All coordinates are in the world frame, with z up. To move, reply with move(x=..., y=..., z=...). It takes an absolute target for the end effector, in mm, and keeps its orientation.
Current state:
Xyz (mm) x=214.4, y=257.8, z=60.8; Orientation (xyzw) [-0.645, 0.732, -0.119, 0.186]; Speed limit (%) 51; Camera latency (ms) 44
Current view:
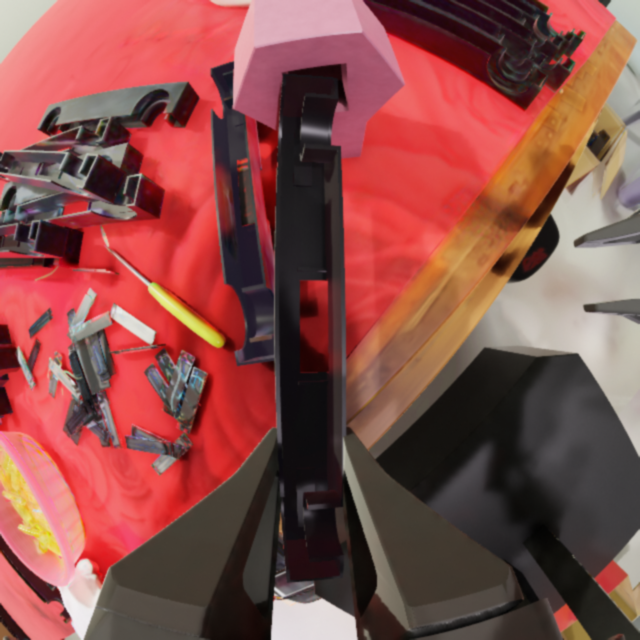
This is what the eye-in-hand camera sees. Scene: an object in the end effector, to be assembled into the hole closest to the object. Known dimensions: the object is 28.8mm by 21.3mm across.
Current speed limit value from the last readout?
51%
